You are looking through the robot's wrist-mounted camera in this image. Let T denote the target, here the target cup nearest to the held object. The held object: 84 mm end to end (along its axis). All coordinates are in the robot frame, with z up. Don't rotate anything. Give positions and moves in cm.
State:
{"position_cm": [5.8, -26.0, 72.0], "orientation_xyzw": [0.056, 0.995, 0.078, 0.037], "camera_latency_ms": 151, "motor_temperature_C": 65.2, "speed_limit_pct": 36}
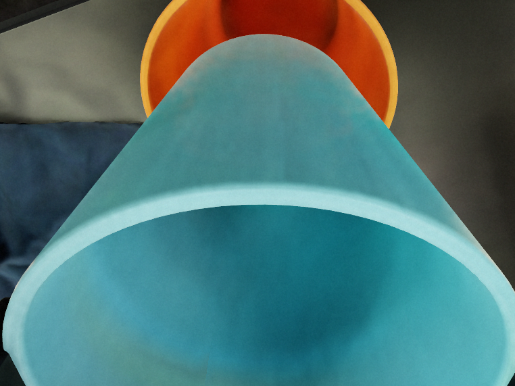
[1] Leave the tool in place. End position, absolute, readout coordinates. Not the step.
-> [5.8, -26.0, 72.0]
